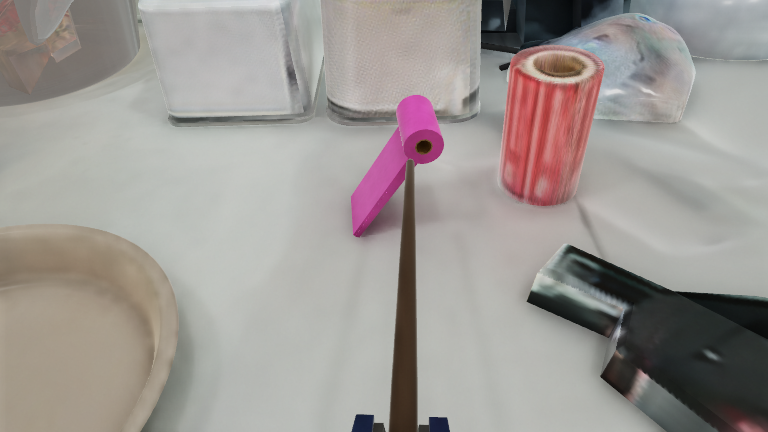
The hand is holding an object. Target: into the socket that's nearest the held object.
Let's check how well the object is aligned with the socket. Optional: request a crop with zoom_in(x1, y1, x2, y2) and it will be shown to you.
zoom_in(370, 120, 470, 220)
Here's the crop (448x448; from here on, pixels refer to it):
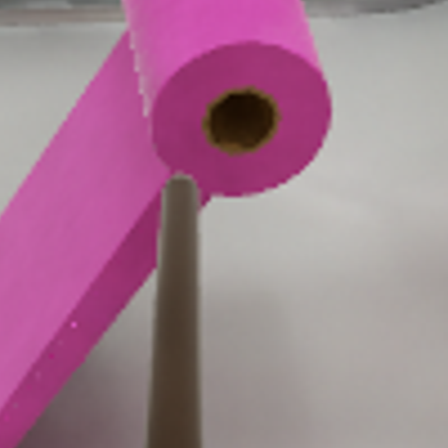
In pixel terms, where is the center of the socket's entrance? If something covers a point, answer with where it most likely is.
x=241, y=121
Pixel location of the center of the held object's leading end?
x=180, y=186
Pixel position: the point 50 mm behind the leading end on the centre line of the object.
x=175, y=395
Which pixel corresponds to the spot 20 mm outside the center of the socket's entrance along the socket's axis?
x=266, y=217
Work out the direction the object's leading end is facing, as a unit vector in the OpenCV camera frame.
[0.05, -0.49, 0.87]
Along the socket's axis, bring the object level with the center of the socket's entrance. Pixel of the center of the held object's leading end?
x=170, y=137
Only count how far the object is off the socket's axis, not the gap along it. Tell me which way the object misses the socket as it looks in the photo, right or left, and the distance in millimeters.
Left, 8 millimeters
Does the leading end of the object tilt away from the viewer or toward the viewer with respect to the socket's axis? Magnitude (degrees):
Away, 11.4°
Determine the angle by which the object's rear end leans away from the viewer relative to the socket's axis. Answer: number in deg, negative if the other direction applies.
-11.4
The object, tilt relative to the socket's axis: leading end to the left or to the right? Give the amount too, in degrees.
Right, 5.1°
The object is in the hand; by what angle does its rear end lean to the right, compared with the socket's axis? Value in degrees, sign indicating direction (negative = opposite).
-5.1
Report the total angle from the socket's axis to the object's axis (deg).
12.5°
